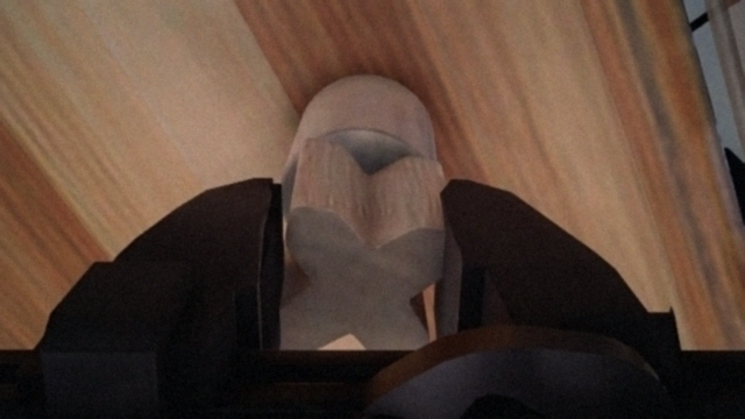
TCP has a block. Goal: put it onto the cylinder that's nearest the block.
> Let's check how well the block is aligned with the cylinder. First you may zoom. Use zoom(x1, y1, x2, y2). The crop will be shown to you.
zoom(170, 50, 480, 360)
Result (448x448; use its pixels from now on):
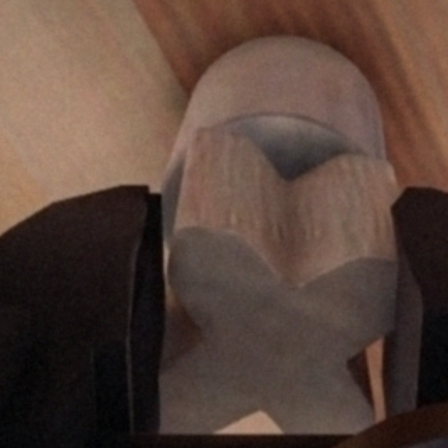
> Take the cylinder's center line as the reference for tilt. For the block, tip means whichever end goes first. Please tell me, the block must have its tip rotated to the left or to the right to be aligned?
To the right.
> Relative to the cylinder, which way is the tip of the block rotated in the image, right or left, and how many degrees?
Left, 3 degrees
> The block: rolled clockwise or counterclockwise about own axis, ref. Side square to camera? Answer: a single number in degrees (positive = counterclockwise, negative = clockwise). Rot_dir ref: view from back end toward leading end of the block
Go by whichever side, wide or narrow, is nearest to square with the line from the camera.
-12
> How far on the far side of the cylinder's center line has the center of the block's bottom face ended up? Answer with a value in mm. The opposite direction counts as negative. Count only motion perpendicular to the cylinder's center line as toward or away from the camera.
0.1
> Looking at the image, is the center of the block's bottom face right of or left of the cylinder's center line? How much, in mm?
0.2 mm right
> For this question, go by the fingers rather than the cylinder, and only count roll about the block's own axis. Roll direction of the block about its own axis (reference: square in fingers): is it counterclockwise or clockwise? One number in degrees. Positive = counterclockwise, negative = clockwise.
-10
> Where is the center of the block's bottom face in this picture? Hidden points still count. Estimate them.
[274, 236]
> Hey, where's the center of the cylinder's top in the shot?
[274, 221]
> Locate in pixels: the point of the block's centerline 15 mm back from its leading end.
[275, 302]
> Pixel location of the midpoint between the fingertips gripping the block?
[274, 277]
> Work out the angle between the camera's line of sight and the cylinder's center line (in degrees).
28
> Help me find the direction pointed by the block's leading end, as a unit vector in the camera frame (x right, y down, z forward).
[-0.02, -0.47, 0.88]
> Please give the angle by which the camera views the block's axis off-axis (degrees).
28
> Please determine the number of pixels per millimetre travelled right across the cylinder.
8.1
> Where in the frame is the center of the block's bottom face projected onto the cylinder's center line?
[272, 235]
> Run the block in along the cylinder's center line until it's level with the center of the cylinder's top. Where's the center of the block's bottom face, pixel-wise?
[275, 222]
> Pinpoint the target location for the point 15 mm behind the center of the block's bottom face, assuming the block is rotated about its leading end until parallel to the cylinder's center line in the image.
[267, 303]
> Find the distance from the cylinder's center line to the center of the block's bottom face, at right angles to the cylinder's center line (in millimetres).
0.3
